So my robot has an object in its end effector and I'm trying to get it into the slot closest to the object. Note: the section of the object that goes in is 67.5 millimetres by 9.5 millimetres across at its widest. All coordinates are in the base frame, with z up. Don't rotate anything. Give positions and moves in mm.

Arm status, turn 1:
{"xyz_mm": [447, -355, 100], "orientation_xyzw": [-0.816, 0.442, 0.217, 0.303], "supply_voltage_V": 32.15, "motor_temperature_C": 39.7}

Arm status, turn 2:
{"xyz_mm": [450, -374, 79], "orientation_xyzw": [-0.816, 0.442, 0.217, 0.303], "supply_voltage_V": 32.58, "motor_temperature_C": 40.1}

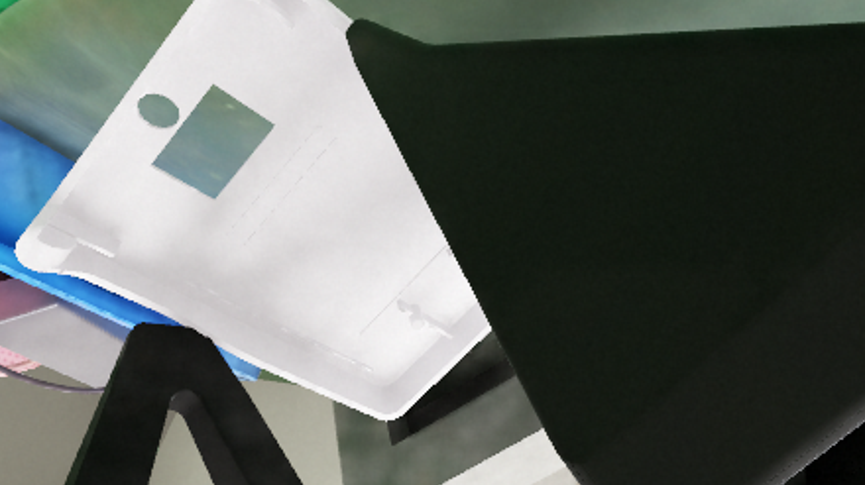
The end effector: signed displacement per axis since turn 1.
[3, -19, -21]
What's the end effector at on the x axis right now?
450
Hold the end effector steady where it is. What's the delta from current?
[0, 0, 0]
